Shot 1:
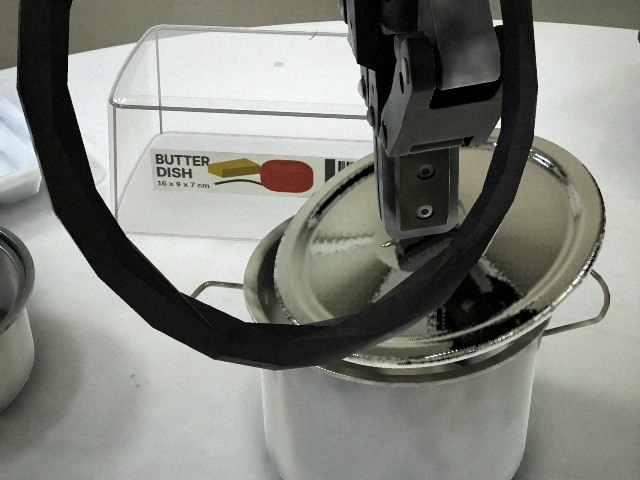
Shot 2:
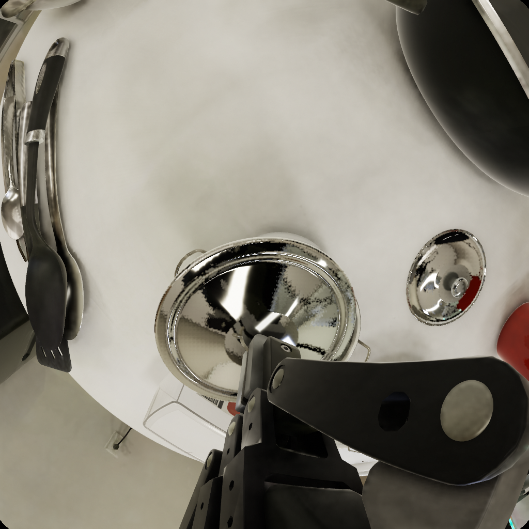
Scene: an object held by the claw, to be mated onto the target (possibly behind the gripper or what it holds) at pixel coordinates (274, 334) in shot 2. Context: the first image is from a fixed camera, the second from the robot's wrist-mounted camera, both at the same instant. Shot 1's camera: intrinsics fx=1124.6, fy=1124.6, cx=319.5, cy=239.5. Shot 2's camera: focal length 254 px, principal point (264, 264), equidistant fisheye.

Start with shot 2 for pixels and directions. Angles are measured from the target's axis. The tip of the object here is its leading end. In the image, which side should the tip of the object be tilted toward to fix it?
Right

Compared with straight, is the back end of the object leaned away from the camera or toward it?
Away from the camera

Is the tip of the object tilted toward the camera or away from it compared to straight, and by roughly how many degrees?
Toward the camera, 3°

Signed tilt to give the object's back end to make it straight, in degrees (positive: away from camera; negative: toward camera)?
-3°

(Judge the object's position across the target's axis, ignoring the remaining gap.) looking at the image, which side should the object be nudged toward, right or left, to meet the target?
right

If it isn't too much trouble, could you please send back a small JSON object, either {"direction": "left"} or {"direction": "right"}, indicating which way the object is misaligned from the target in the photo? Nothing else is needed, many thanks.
{"direction": "left"}

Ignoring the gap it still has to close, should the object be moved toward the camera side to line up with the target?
No

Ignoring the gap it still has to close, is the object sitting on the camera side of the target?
Yes
